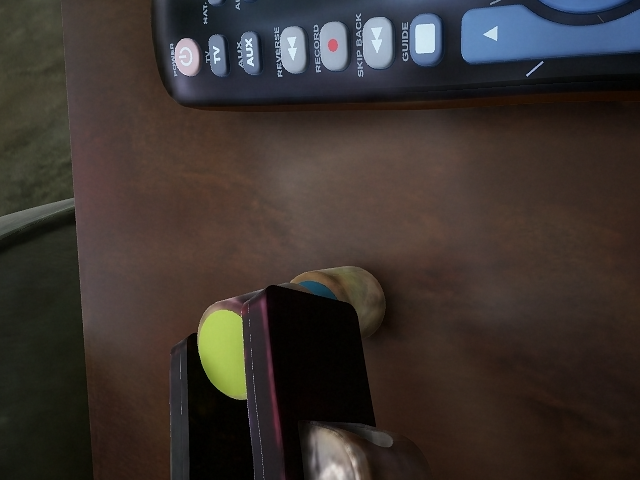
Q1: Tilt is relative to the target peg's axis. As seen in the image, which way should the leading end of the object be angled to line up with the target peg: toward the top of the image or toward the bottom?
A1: bottom
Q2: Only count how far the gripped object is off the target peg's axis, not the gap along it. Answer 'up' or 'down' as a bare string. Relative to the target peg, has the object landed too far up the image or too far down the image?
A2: down
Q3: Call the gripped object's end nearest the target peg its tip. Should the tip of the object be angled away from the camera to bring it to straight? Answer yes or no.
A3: yes
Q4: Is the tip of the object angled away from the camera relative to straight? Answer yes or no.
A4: no
